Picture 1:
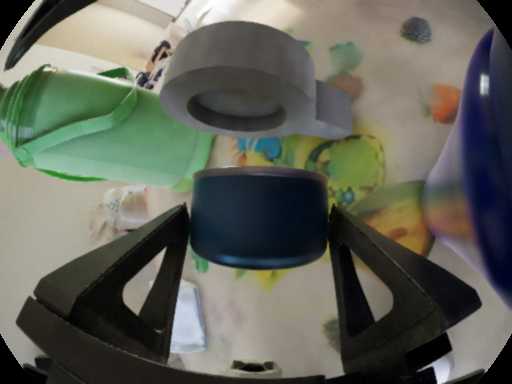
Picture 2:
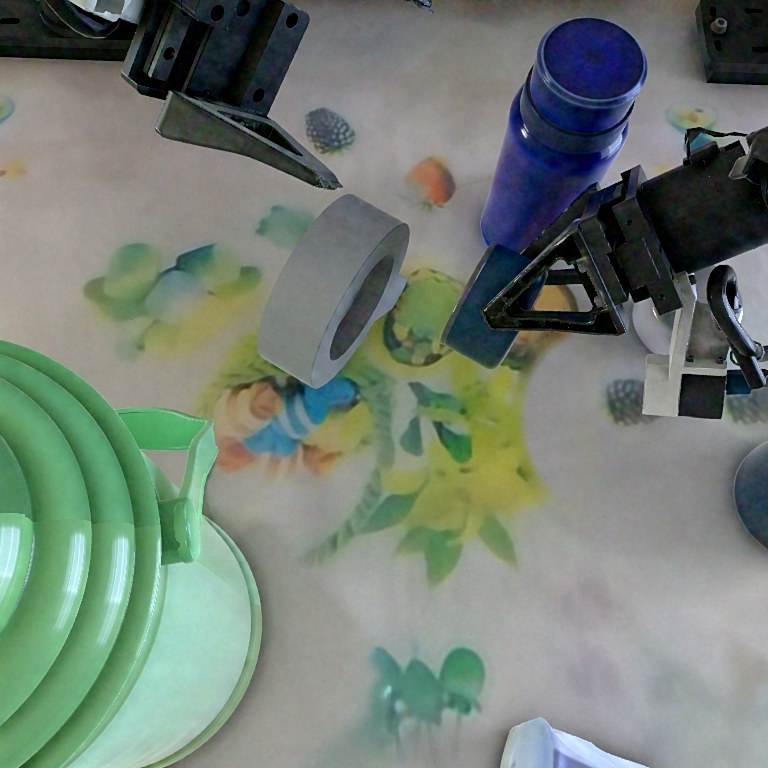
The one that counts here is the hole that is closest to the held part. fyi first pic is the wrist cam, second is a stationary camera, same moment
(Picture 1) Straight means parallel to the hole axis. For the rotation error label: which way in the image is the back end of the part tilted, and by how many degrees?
Right, 3°

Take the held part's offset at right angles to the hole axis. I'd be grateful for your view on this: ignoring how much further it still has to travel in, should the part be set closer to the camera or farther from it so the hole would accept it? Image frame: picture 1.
farther

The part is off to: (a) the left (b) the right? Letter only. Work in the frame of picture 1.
b

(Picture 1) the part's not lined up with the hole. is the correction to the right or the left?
to the left
